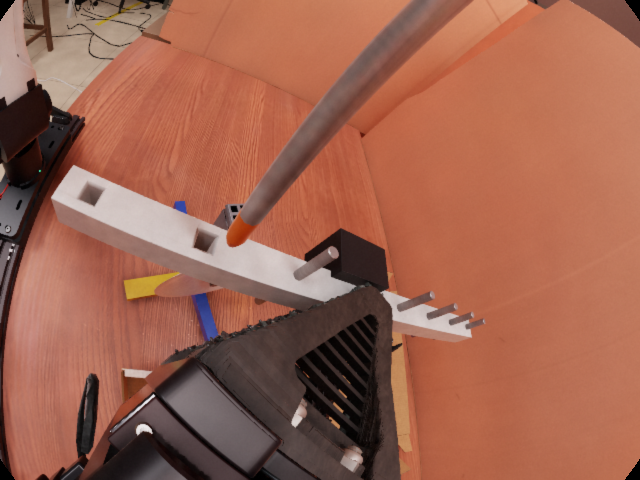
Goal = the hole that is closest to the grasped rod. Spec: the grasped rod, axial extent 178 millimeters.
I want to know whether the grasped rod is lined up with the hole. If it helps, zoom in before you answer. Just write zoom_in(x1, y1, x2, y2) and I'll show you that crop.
zoom_in(140, 170, 290, 320)
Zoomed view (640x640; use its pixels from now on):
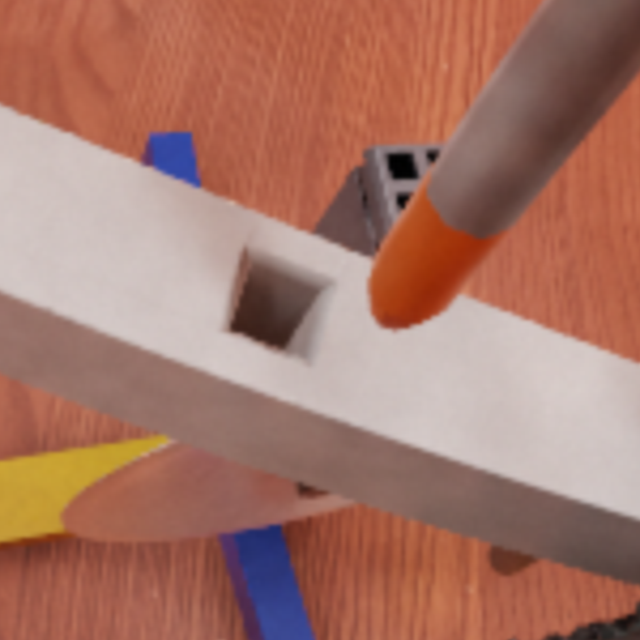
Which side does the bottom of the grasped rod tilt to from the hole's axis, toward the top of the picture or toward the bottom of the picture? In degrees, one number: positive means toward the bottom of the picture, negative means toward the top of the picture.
+1
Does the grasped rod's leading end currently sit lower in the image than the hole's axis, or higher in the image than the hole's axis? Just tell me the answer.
Lower
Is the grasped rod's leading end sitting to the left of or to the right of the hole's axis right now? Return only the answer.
Right
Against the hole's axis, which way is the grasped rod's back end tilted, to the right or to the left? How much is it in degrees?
1° left
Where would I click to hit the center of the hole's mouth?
(278, 305)
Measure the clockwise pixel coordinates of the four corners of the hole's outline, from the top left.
(250, 253), (328, 283), (308, 357), (226, 327)
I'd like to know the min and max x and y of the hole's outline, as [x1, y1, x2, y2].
[226, 253, 328, 357]
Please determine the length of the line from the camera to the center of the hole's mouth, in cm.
8.4 cm
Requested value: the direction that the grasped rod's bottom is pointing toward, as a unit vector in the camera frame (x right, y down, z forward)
[-0.57, 0.45, 0.69]
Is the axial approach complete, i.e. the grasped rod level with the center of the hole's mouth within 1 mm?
No
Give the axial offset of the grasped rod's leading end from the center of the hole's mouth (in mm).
12.6
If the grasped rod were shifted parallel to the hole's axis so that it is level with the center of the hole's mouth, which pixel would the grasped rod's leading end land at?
(333, 387)
